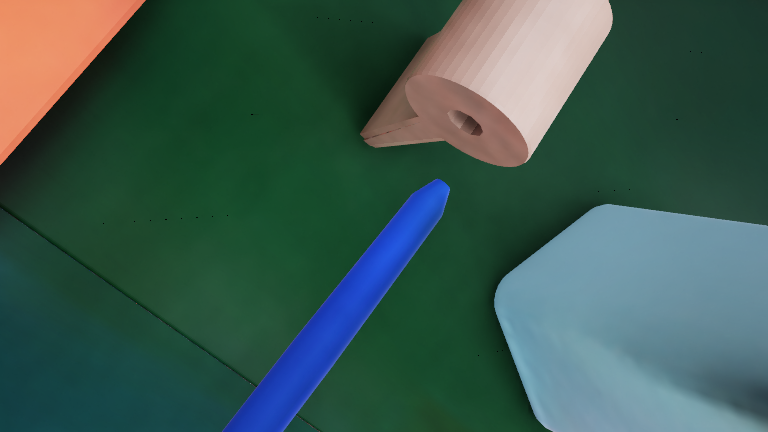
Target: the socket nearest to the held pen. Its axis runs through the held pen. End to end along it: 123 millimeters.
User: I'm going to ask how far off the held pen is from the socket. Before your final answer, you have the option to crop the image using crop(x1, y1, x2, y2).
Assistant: crop(290, 40, 600, 350)
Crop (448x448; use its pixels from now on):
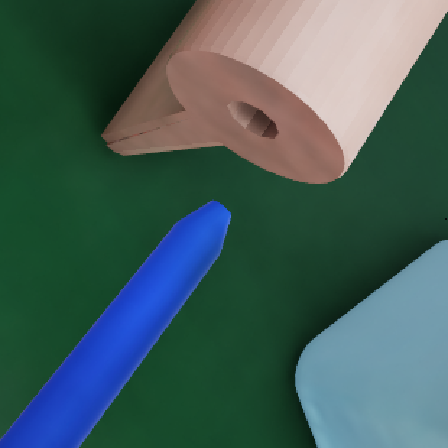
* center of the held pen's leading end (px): (220, 209)
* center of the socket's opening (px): (253, 119)
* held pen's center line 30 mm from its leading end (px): (70, 404)
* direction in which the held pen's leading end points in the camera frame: [0.60, -0.76, 0.26]
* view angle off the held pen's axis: 70°
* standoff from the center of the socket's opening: 13.5 mm
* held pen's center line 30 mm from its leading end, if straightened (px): (84, 415)
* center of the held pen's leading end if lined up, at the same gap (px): (197, 203)
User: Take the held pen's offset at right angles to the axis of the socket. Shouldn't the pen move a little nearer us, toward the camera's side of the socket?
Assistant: No
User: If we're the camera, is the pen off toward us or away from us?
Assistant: toward us
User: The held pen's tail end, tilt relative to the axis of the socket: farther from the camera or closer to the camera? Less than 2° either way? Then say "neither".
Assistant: neither
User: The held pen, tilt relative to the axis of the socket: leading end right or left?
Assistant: right
